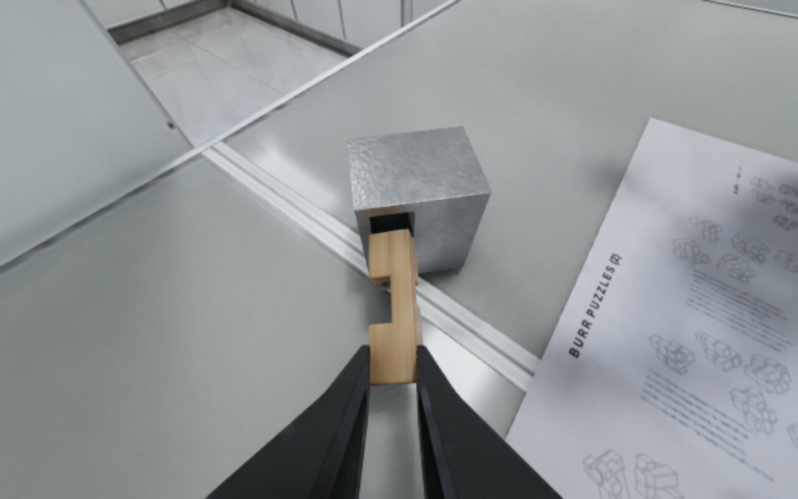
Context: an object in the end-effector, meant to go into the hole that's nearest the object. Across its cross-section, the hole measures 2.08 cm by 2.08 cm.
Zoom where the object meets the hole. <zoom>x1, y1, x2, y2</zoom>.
<zoom>250, 160, 510, 420</zoom>
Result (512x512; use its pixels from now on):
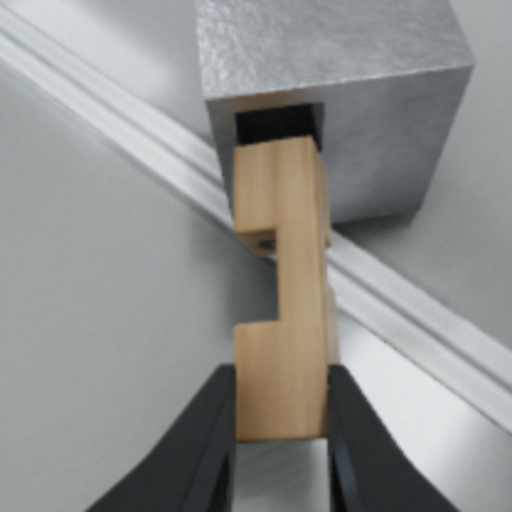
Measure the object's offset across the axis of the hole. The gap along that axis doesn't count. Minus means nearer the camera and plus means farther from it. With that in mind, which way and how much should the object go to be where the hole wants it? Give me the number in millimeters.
-5.2 mm
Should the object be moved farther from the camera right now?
No
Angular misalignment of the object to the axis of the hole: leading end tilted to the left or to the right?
Right
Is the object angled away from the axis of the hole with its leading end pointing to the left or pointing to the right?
Right
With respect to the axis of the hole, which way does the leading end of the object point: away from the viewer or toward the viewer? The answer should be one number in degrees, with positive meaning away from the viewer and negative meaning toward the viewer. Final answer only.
-6.2
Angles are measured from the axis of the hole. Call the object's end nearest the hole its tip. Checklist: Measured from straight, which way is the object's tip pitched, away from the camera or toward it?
The tip is pitched 6.2° toward the camera.
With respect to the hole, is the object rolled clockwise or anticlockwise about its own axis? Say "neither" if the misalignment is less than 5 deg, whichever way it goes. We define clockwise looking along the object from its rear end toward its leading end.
Anticlockwise
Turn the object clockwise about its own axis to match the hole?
Yes
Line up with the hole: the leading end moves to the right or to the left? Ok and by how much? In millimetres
0.5 mm right
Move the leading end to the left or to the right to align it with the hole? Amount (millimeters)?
0.5 mm right
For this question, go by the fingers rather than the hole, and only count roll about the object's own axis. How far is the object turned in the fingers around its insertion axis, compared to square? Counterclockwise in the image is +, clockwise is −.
13.3°
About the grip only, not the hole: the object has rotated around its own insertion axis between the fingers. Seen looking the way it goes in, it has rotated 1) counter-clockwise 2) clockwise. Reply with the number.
1
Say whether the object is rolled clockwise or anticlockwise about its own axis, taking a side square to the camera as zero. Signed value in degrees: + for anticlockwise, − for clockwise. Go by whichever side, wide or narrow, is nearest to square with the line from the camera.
13.4
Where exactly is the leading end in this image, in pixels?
[281, 157]
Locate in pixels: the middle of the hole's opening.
[279, 134]
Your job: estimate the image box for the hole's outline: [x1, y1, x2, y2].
[231, 100, 324, 164]
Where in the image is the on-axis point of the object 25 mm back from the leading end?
[285, 256]
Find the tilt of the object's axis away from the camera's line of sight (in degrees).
62.7
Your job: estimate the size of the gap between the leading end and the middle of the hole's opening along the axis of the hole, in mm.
2.9
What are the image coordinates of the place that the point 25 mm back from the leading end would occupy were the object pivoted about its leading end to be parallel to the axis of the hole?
[298, 251]
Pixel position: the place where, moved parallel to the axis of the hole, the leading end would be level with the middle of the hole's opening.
[279, 147]
